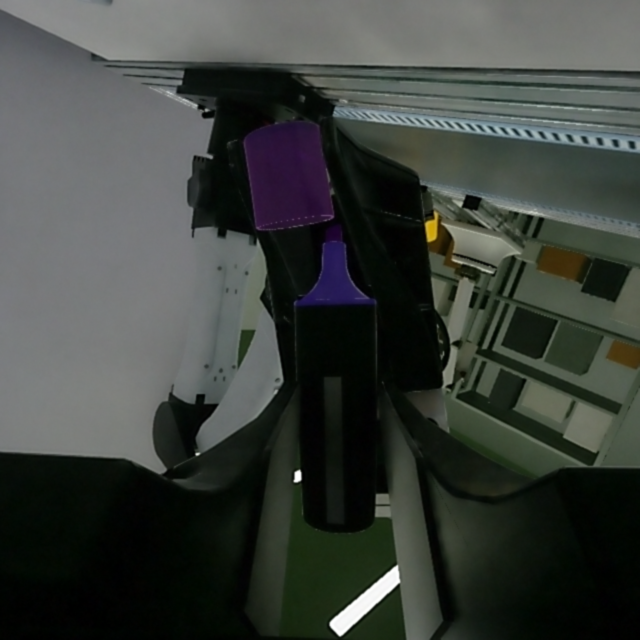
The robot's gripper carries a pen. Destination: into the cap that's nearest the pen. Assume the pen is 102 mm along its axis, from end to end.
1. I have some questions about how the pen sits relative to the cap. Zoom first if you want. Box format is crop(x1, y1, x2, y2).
crop(260, 100, 480, 320)
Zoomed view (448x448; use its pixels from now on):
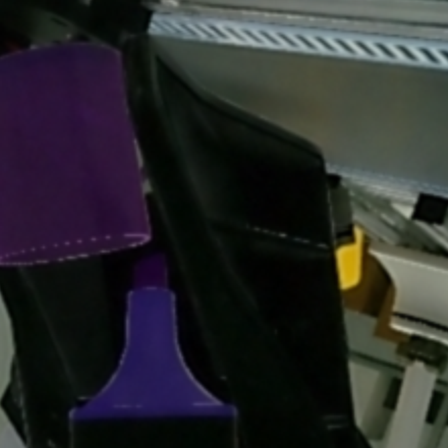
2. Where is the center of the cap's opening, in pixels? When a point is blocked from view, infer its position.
[71, 250]
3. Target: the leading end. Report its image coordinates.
[150, 253]
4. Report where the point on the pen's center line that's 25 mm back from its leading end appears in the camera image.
[153, 403]
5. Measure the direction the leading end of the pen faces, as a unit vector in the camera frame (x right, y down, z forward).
[-0.02, -1.00, 0.02]
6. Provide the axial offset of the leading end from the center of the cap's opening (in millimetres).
2.5 mm
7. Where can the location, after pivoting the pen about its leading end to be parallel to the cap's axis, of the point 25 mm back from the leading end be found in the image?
[172, 401]
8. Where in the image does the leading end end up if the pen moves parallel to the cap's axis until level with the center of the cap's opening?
[148, 238]
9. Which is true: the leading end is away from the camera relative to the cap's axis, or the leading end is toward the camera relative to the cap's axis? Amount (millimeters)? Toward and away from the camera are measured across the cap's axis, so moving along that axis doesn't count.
Toward, 0.9 mm
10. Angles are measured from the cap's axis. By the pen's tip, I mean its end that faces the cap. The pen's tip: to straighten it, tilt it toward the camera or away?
Toward, by 5°.
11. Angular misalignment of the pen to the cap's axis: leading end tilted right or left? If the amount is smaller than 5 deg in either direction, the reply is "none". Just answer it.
Right
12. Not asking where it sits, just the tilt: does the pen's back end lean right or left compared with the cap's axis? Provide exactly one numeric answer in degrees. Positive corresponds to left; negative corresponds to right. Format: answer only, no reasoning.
7
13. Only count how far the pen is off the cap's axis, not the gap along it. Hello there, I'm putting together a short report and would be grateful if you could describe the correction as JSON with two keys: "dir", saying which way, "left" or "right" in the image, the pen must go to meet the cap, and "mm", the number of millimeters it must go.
{"dir": "left", "mm": 13.0}
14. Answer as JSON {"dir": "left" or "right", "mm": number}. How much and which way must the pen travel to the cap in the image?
{"dir": "left", "mm": 13.0}
